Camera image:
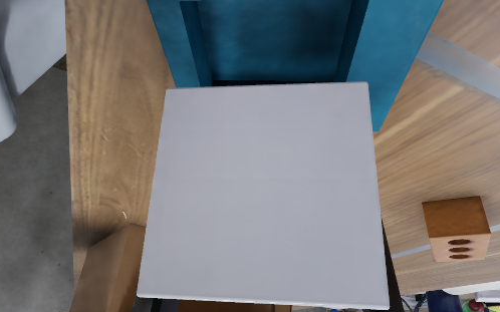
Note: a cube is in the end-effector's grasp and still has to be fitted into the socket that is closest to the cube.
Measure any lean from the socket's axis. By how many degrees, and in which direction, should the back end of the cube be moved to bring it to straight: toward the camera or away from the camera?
8.9°, toward the camera
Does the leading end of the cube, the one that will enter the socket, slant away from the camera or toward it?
toward
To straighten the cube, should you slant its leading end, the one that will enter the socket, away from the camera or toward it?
away
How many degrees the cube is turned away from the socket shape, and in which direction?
3.4° counterclockwise
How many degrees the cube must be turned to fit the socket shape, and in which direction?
3.4° clockwise
